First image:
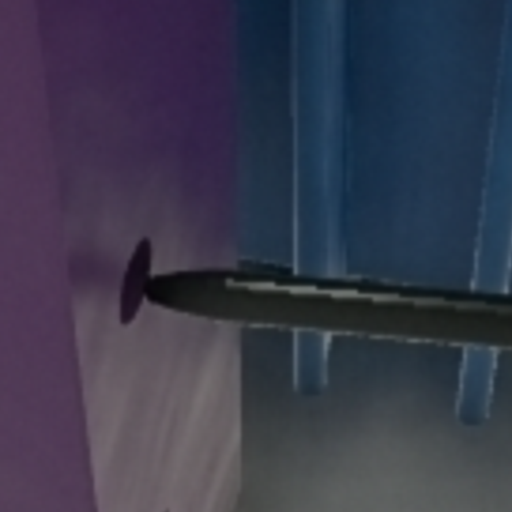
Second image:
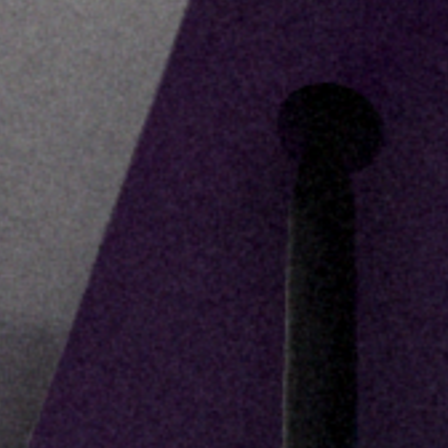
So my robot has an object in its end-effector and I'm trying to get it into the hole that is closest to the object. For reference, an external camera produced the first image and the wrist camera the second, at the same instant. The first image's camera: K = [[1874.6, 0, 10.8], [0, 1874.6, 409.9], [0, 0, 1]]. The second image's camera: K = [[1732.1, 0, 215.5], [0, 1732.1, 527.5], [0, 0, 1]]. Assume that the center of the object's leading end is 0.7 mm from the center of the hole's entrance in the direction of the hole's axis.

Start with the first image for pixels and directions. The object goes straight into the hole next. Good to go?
No. Tilt the object's rear end 9° toward the bottom of the picture and 8° toward the viewer, pivoting on its leading end. Then slide it straight in.
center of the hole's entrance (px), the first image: (136, 281)
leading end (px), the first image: (143, 288)
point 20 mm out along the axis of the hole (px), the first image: (389, 345)
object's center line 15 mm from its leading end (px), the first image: (340, 306)
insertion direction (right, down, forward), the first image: [-0.91, -0.26, 0.31]
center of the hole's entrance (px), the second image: (330, 130)
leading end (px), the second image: (322, 138)
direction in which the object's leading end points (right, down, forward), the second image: [0.04, -0.80, 0.59]
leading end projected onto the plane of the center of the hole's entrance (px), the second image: (325, 132)
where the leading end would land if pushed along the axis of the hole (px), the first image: (135, 286)
